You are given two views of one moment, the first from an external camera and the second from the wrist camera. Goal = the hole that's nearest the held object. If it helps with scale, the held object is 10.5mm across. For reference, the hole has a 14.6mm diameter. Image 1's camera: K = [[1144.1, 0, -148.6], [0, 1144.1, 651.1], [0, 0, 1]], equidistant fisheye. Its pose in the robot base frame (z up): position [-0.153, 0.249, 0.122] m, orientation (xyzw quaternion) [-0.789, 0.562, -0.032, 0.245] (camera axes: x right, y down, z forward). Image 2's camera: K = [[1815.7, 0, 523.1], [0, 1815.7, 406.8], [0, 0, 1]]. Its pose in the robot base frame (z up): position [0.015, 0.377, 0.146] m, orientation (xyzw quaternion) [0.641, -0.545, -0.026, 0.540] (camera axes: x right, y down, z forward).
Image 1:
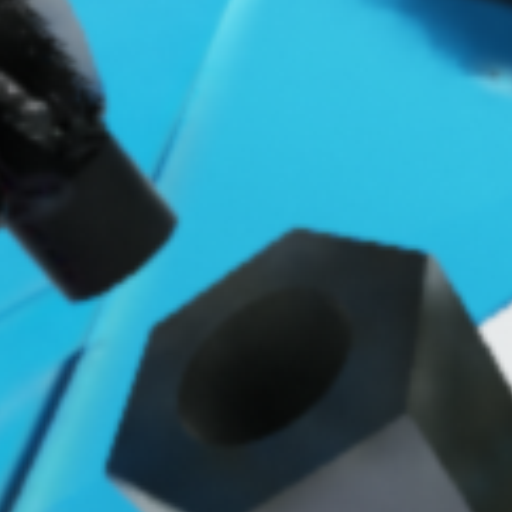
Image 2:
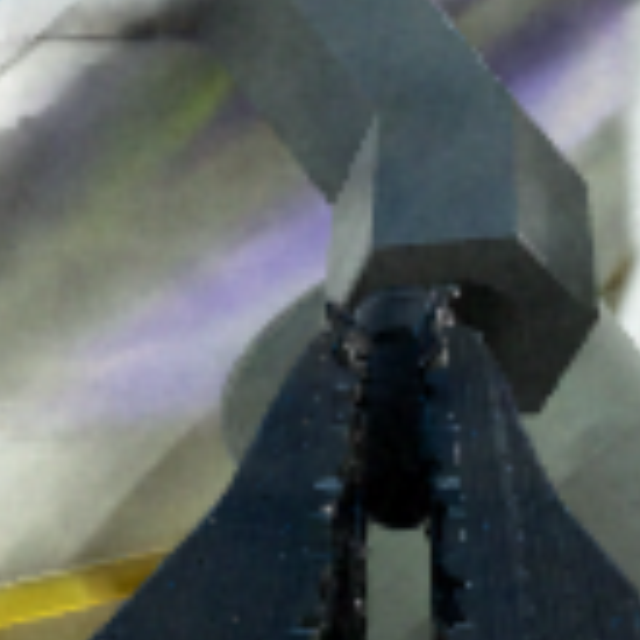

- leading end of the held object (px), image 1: [121, 257]
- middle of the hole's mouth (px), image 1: [262, 363]
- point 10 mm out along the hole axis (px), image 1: [182, 268]
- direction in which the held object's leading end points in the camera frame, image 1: [0.68, 0.62, 0.39]
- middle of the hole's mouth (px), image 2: [459, 335]
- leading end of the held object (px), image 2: [404, 331]
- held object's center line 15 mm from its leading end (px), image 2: [401, 416]
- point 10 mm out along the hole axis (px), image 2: [459, 400]
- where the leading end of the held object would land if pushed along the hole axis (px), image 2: [406, 274]
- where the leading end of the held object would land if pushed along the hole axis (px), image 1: [188, 332]
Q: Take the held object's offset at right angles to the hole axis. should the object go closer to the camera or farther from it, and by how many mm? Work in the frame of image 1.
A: closer to the camera, 9 mm
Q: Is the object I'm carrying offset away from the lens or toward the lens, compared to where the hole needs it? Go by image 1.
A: It's offset away from the lens.
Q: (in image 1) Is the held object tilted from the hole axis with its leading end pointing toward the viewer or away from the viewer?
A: toward
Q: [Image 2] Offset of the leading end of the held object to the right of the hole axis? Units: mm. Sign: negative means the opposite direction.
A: -6
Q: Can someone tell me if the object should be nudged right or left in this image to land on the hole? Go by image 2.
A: It should be nudged right.
